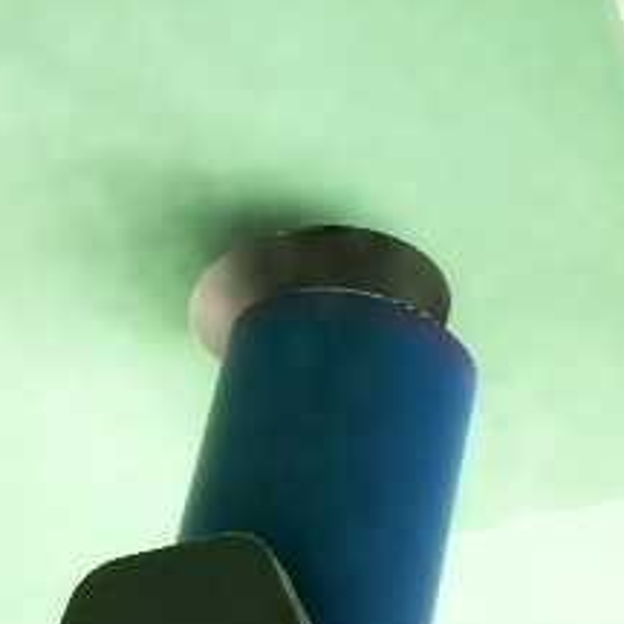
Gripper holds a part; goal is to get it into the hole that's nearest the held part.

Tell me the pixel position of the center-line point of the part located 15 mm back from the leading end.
(308, 566)
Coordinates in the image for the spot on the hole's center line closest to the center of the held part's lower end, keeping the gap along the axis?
(324, 375)
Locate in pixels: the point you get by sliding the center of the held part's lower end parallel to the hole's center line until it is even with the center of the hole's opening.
(348, 293)
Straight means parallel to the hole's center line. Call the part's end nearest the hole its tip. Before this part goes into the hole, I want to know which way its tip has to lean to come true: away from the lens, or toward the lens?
Away from the lens
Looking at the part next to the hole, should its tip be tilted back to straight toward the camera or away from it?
Its tip should be tilted back away from the camera.
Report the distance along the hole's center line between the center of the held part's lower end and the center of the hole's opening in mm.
5.2 mm
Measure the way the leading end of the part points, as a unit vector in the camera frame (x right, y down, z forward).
[0.20, -0.85, 0.49]
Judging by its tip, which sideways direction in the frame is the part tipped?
Right
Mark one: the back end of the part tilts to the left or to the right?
left
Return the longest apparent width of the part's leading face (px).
254 px
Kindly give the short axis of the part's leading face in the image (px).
134 px
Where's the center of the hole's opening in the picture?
(320, 311)
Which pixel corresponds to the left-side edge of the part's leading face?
(229, 340)
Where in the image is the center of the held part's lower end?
(353, 357)
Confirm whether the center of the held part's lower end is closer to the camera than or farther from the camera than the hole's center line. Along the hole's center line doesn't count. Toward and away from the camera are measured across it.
closer
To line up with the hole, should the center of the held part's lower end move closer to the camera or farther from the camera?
farther
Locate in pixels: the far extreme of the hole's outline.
(326, 388)
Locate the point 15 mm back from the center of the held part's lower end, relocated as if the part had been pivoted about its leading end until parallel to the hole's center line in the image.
(368, 559)
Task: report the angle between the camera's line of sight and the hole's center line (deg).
51.5°
